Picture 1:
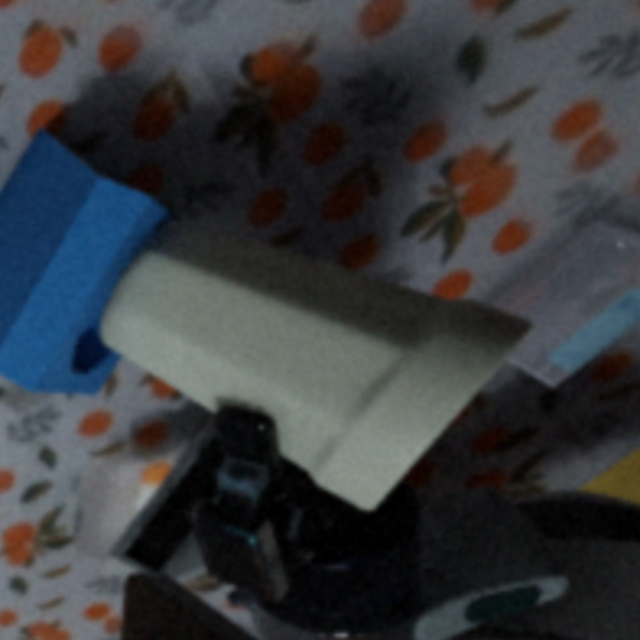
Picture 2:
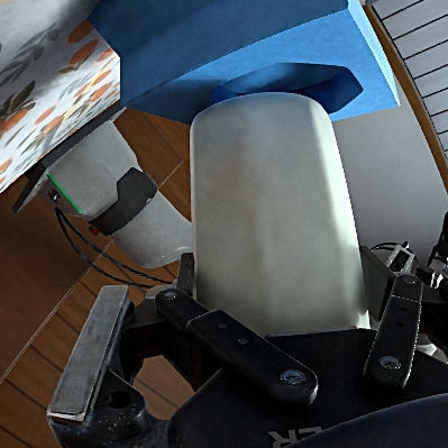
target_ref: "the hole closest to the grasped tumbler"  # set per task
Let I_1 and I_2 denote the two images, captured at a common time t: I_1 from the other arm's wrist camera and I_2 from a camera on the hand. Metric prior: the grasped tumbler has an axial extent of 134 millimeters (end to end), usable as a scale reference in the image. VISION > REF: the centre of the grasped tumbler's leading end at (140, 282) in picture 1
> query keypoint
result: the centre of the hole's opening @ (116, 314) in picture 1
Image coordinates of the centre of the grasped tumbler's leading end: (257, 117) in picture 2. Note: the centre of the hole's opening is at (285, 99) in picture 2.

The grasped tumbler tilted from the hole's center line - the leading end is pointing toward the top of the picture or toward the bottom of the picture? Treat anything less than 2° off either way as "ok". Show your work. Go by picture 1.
Leading end at (140, 282)
50 mm back along its center line: (240, 328)
If it were straight, that would be at (240, 327)
The difference has a component of 0.7 px toward the bottom of the picture
At about 2.4 px/mm, that's 0.7 / 2.4 = 0.3 mm
Its back end leans asin(0.3 / 50) = 0° that way
=> ok

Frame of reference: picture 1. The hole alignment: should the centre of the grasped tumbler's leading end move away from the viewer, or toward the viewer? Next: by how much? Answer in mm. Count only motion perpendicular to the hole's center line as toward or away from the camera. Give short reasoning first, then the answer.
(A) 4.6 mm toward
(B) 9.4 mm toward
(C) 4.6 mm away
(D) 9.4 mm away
Picture 1: leading end at (140, 282), hole at (116, 314)
Picture 2: leading end at (257, 117), hole at (285, 99)
Let g be the gap along the axis, d the offset away from picture 1's camera, and s the offset downward in picture 1
s ≈ -18.1 mm
In picture 1 it looks 1.0 mm out along the axis: 0.96 g + 0.29 d + 0.01 s = 1.0
In picture 2 it looks 6.6 mm out along the axis: 0.93 g - 0.35 d - 0.14 s = 6.6
Solving: g = 2.6 mm, d = -4.6 mm
=> C
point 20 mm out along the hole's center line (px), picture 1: (153, 332)
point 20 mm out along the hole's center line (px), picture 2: (292, 141)
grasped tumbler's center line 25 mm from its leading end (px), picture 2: (263, 166)
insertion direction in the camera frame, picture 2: [-0.09, -0.99, 0.07]
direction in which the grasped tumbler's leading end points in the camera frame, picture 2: [-0.10, -0.99, 0.07]
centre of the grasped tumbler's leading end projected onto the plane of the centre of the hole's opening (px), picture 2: (256, 112)
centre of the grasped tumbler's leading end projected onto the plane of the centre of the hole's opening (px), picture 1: (135, 280)

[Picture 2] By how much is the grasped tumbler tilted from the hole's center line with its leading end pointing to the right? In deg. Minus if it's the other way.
0
